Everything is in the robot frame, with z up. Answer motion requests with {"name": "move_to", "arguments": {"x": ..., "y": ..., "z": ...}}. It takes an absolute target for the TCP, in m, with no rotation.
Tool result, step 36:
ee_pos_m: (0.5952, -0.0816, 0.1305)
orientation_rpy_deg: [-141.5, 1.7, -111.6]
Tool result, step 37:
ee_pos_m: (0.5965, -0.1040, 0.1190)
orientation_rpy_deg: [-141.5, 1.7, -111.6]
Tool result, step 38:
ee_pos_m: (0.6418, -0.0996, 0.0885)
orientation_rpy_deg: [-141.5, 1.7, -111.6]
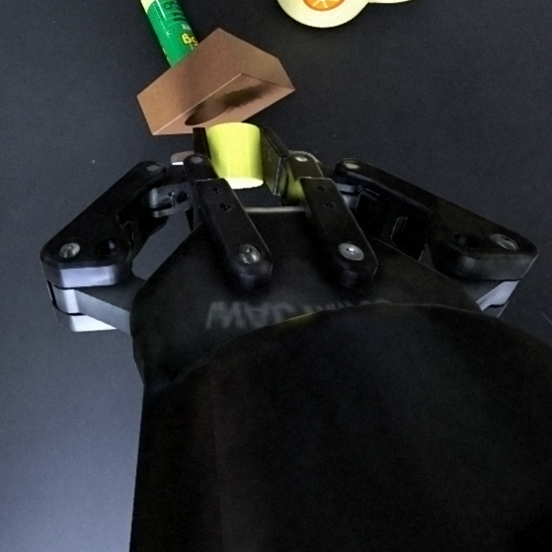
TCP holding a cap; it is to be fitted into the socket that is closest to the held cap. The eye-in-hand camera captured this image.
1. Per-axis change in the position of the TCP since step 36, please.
(0.0466, -0.0180, -0.0420)
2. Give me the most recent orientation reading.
[-141.5, 1.7, -111.6]
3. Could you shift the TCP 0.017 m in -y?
{"name": "move_to", "arguments": {"x": 0.6418, "y": -0.1166, "z": 0.0885}}
